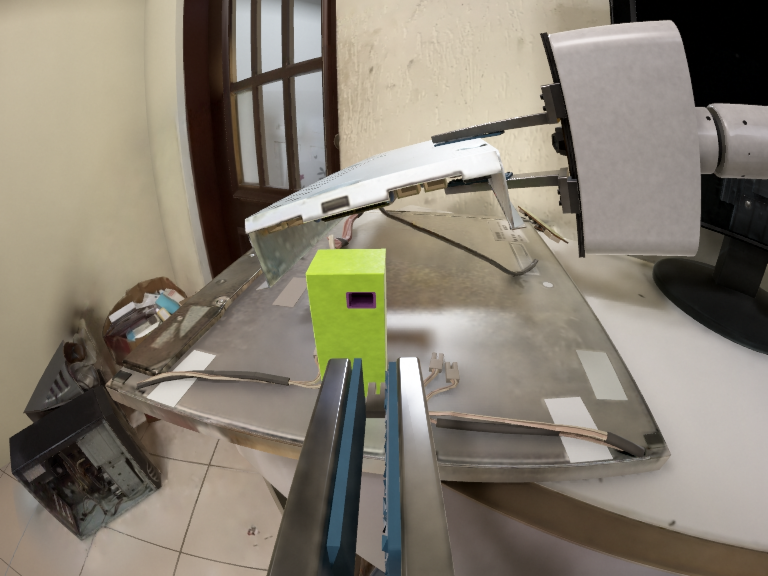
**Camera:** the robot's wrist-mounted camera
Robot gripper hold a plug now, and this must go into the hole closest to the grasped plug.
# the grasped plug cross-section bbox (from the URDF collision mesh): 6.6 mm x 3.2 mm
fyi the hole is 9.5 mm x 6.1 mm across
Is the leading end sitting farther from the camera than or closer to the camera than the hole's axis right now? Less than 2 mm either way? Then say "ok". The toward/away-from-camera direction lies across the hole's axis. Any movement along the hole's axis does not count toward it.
farther

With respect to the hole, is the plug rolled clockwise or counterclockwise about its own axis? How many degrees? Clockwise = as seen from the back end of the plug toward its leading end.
counterclockwise, 1.5°

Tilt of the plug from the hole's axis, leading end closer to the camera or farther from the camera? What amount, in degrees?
farther, 2.6°

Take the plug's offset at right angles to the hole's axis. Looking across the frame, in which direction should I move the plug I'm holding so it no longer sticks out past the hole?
To the left.

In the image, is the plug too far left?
No

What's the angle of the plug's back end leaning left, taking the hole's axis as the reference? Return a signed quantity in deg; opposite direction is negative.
0.8

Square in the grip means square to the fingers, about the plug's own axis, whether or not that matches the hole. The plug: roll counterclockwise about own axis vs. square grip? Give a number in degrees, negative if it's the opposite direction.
0.3

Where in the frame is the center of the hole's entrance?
[361, 300]

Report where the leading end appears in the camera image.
[378, 385]

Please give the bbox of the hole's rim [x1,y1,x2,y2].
[348, 293, 373, 307]

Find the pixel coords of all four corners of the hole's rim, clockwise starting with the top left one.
[348, 293], [373, 293], [373, 307], [349, 307]

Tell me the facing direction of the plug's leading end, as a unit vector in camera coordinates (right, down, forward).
[0.04, -0.43, 0.90]

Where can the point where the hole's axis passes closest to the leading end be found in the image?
[351, 358]

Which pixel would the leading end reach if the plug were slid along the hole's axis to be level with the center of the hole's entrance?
[382, 324]

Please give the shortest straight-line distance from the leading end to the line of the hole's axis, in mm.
13.5 mm
